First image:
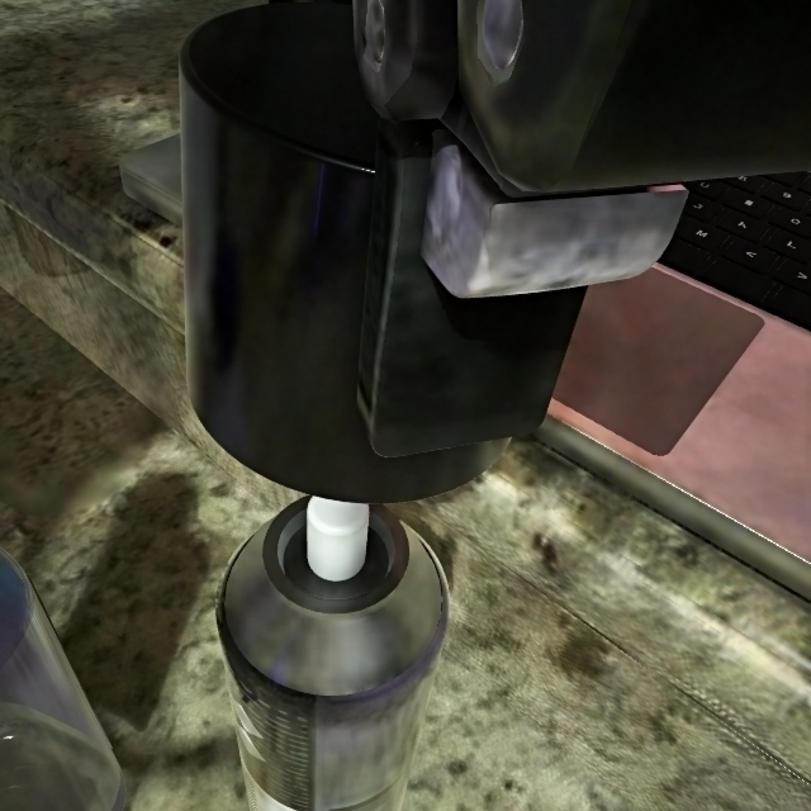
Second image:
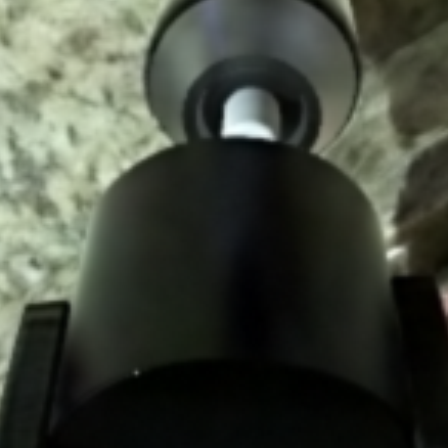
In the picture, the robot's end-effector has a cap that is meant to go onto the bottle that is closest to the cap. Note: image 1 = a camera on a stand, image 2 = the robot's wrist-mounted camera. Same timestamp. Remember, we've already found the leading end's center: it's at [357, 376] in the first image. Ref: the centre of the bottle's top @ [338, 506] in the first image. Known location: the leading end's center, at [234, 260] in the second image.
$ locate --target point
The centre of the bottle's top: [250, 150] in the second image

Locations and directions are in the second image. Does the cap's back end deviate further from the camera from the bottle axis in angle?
yes
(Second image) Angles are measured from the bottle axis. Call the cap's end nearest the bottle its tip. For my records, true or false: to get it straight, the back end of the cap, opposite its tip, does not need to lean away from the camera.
True
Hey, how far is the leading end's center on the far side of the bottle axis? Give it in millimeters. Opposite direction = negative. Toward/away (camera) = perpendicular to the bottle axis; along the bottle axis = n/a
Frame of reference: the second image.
2
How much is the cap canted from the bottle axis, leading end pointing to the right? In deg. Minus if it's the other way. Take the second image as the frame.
-1
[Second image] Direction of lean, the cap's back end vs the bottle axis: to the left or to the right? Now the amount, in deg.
right, 1°
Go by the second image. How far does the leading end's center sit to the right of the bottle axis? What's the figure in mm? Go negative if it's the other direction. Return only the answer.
-2
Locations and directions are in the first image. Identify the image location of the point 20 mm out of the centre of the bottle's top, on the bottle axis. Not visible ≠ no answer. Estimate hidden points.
[341, 435]
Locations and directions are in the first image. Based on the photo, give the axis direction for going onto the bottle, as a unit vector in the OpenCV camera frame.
[-0.09, 0.71, 0.70]
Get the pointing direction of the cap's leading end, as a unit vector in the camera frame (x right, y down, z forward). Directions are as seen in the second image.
[-0.03, -0.64, 0.77]
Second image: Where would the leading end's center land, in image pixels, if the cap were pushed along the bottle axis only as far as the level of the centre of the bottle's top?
[239, 157]
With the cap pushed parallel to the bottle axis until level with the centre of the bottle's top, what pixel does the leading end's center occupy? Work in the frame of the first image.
[349, 514]
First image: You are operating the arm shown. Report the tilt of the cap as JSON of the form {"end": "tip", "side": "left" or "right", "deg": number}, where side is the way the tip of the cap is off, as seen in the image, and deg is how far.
{"end": "tip", "side": "left", "deg": 5}
